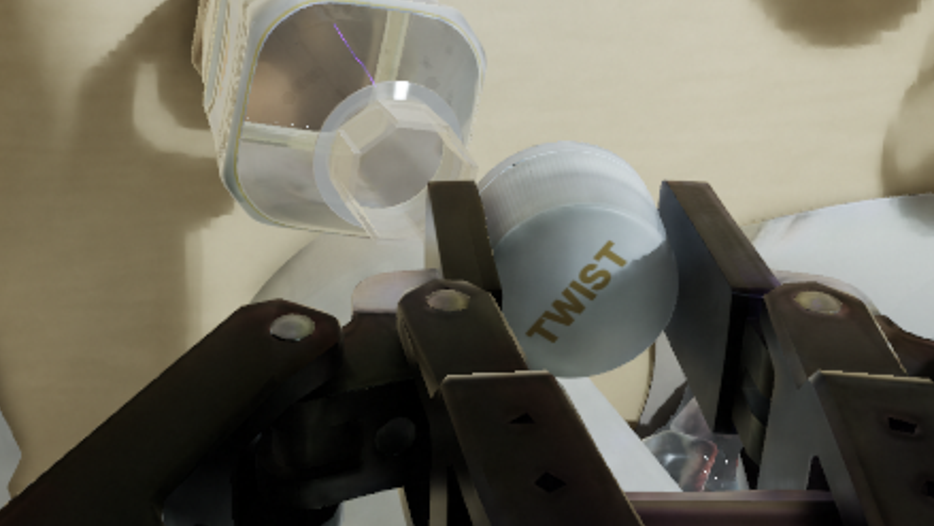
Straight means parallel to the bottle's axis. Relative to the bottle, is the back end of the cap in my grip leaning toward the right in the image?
No
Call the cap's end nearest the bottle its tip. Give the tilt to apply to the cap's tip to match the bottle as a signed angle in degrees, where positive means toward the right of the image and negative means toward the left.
-11°
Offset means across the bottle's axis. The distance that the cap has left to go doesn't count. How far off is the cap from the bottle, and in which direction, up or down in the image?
2 mm up
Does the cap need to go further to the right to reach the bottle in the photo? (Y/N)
N
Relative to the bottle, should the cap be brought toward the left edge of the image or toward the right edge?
It should be brought toward the left edge.
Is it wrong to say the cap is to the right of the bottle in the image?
No
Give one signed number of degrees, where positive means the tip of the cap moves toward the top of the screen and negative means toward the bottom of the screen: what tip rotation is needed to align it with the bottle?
-6
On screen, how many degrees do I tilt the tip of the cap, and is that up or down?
6°, down
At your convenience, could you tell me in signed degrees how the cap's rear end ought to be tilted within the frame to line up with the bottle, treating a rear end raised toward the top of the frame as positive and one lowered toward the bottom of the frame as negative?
+6°
